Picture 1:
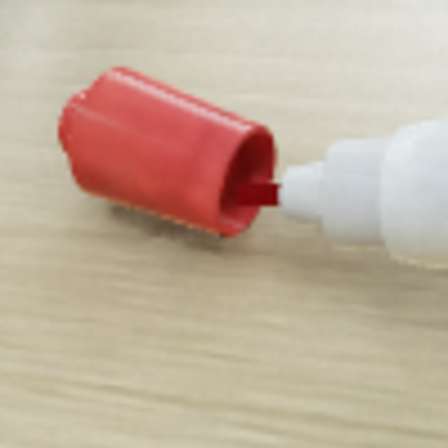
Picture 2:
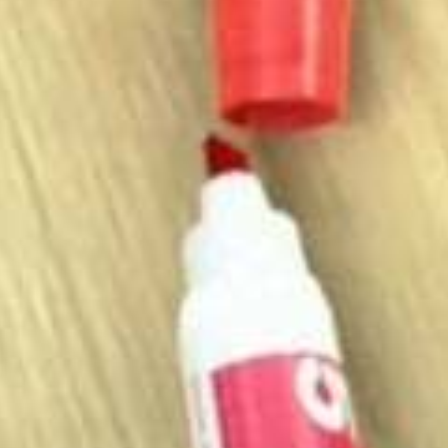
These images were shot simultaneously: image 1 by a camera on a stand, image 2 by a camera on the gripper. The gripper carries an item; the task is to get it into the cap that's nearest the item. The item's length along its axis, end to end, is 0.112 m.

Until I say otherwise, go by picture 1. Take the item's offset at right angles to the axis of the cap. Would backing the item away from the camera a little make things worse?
No

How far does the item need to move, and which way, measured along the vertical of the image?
1.7 mm toward the top

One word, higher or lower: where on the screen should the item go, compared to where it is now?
higher

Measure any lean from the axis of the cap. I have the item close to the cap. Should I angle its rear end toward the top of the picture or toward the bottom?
Bottom

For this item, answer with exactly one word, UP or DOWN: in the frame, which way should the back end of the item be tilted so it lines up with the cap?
DOWN

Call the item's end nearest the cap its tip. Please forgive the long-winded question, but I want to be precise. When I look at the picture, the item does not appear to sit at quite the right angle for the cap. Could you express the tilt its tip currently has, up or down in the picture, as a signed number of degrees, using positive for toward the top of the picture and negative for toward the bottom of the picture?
-18°
